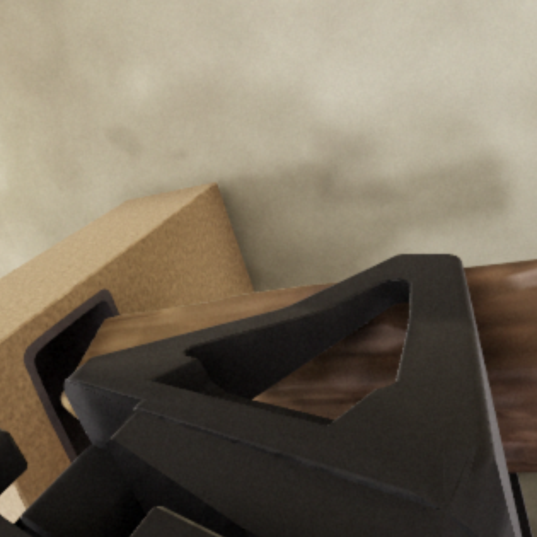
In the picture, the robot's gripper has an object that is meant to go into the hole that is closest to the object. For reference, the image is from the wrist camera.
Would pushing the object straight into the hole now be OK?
Not yet. Tilt the object's rear end 5° down in the image, pivoting on its leading end. Roll it 18° clockwise, as seen from its rear end. Move the object 3.5 mm up in the image and 2.7 mm closer to the camera. Then push it straight in.
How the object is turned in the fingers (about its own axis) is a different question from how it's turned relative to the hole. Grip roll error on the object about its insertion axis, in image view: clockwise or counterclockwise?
counterclockwise
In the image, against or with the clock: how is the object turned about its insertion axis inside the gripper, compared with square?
against the clock
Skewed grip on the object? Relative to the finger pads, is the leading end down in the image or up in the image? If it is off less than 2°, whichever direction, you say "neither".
Down
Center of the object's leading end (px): [114, 391]
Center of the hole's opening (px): [94, 378]
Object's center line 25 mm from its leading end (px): [179, 387]
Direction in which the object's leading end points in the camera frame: [-0.82, 0.23, 0.52]
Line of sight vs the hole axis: 44°
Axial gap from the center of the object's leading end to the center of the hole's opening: 6.3 mm
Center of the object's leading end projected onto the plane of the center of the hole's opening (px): [99, 390]
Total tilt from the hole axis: 5°
